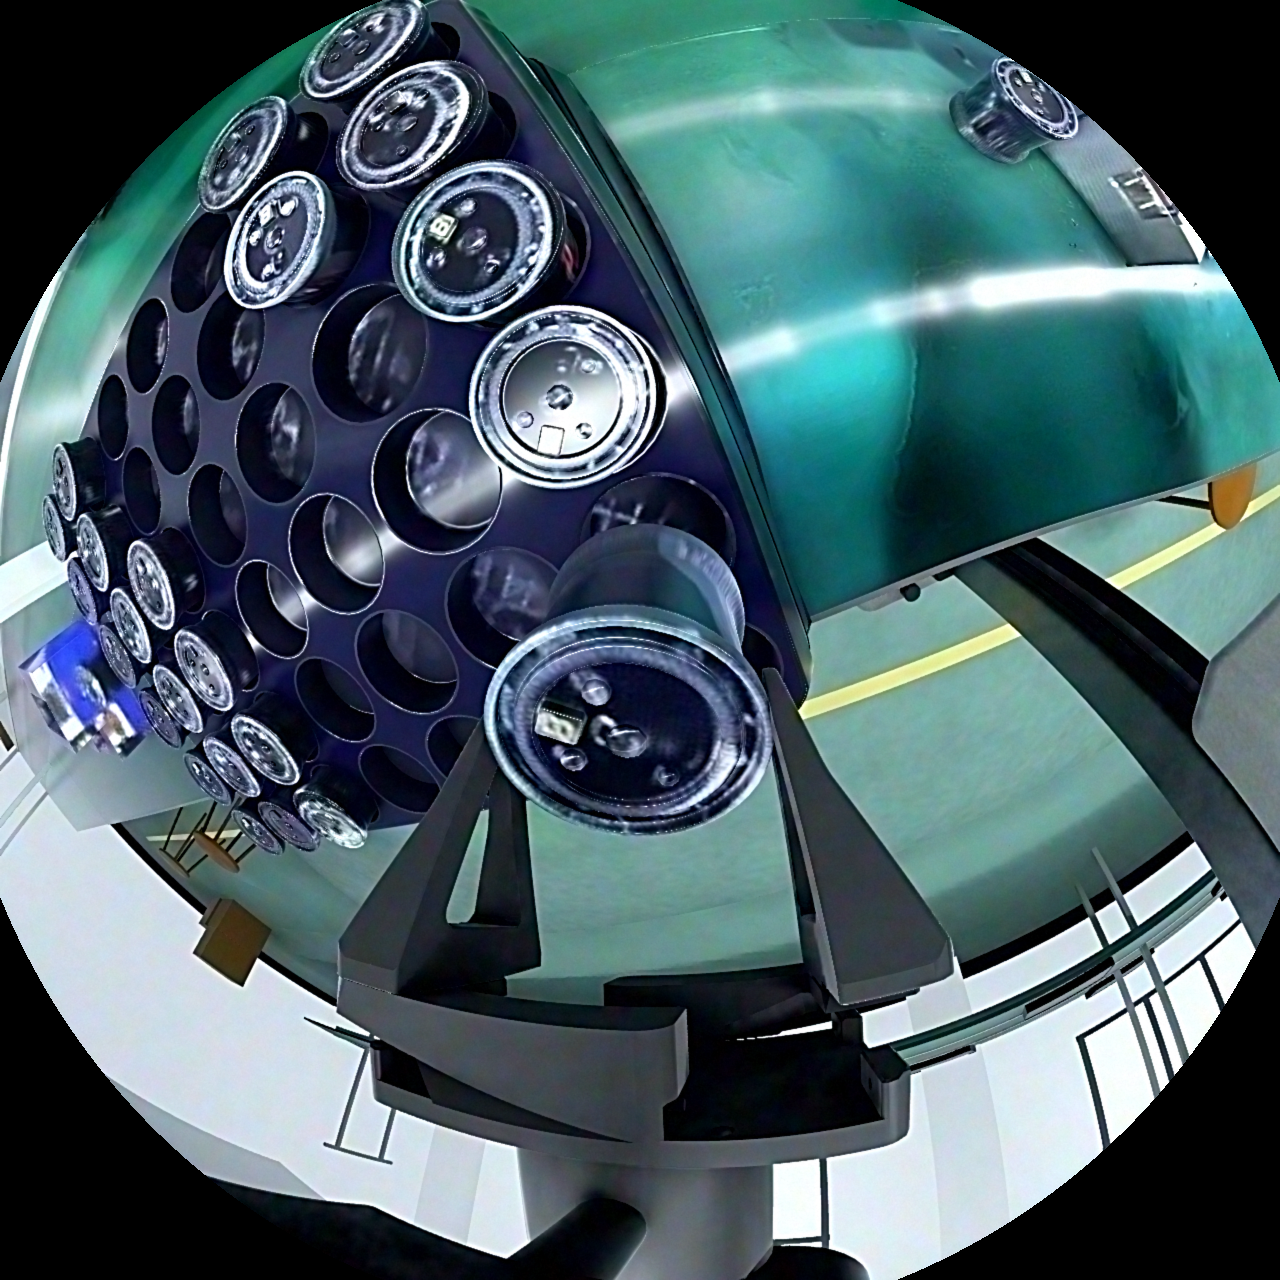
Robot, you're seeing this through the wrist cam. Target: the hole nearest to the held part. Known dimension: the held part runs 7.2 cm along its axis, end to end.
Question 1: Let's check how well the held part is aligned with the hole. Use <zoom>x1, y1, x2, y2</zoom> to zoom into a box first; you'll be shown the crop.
<zoom>480, 420, 870, 810</zoom>
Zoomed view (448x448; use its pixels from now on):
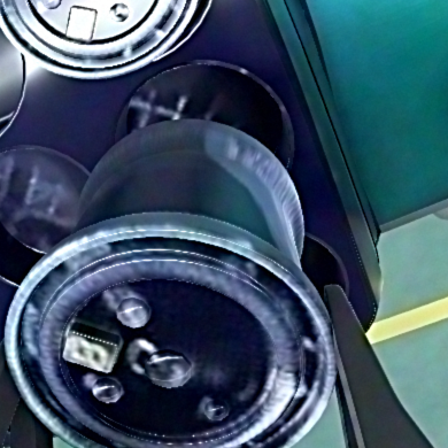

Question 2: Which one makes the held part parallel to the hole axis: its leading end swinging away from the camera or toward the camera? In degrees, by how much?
0°

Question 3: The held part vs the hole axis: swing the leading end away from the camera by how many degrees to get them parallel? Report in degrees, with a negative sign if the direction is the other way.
0

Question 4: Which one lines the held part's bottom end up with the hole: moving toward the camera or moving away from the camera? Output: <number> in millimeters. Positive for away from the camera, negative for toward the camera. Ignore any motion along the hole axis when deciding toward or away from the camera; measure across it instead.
-5.4
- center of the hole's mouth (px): (200, 150)
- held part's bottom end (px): (190, 223)
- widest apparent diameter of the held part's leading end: 217 px
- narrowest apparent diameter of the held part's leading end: 193 px
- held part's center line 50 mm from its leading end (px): (176, 316)
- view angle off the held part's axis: 27°
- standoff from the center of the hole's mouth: 56.2 mm
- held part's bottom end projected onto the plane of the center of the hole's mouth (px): (198, 162)
